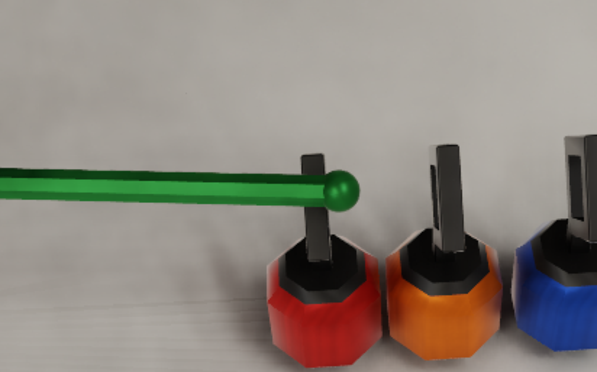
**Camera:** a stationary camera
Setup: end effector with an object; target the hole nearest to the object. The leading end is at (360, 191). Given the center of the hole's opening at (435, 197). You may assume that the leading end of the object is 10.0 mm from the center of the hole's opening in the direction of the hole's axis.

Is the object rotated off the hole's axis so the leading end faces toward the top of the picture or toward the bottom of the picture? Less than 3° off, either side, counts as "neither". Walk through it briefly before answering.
Leading end at (360, 191)
30 mm back along its center line: (127, 186)
If it were straight, that would be at (123, 207)
The difference has a component of 21.6 px toward the top of the picture
At about 7.85 px/mm, that's 21.6 / 7.85 = 2.8 mm
Its rear end leans asin(2.8 / 30) = 5° that way, so its leading end points toward the bottom of the picture
Final answer: down

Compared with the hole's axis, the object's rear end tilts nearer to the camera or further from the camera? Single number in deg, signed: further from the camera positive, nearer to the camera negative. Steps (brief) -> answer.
If it were straight, the object would be seen about 89° from end-on
It's seen about 94° from end-on
Its rear end leans 94 - 89 = 5° further from the camera, so its leading end points nearer to the camera
Final answer: 5
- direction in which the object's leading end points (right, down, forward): [0.99, 0.03, -0.11]
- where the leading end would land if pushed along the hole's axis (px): (439, 186)
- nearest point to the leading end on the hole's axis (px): (359, 202)
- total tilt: 8°
